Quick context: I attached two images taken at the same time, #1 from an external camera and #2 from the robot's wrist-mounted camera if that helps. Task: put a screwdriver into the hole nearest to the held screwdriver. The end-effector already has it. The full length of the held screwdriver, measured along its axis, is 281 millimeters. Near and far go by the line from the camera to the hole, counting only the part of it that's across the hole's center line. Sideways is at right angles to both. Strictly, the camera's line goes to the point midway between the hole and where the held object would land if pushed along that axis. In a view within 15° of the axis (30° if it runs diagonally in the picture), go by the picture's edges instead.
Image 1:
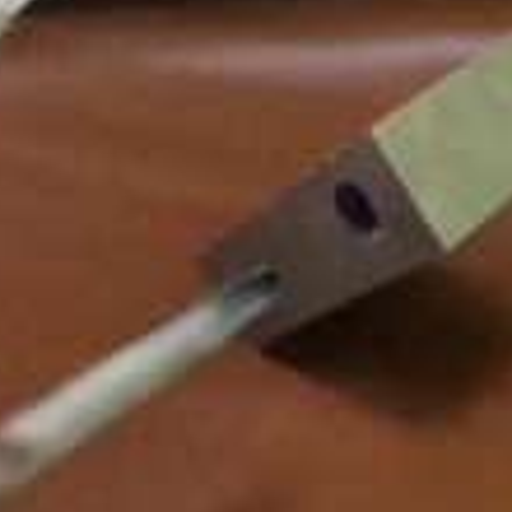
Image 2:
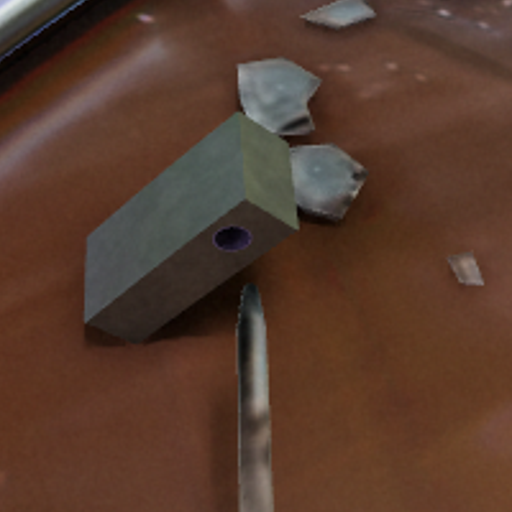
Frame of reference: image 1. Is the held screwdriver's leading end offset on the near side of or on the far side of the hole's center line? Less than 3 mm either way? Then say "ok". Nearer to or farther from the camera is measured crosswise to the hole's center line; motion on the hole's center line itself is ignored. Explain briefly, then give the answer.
Image 1: leading end at (272, 280), hole at (355, 210)
Image 2: leading end at (250, 288), hole at (232, 238)
Let g be the gap along the axis, d the offset away from image 1's camera, and s the offset downward in image 1
s ≈ 0.3 mm
In image 1 it looks 12.2 mm out along the axis: 0.83 g + 0.55 d = 12.2
In image 2 it looks 3.1 mm across the axis (right is positive): -0.67 d + 0.74 s = 3.1
Solving: g = 17.5 mm, d = -4.3 mm
=> Near side
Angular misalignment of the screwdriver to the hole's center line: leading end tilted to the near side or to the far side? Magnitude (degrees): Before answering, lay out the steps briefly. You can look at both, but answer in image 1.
Leading end at (272, 280)
30 mm back along its center line: (68, 425)
If it were straight, that would be at (78, 448)
The difference has a component of 4.7 px to the near side
At about 2.73 px/mm, that's 4.7 / 2.73 = 1.7 mm
Its tail end leans asin(1.7 / 30) = 3° that way, so its leading end points to the far side
=> Far side, 3°
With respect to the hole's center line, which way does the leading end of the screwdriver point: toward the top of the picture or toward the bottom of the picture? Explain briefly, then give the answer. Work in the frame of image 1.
Leading end at (272, 280)
30 mm back along its center line: (68, 425)
If it were straight, that would be at (78, 448)
The difference has a component of 23.8 px toward the top of the picture
At about 10.73 px/mm, that's 23.8 / 10.73 = 2.2 mm
Its tail end leans asin(2.2 / 30) = 4° that way, so its leading end points toward the bottom of the picture
=> Down
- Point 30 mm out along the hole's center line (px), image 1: (181, 352)
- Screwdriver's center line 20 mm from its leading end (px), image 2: (254, 358)
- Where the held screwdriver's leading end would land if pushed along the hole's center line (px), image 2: (245, 229)
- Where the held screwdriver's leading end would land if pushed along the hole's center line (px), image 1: (372, 201)
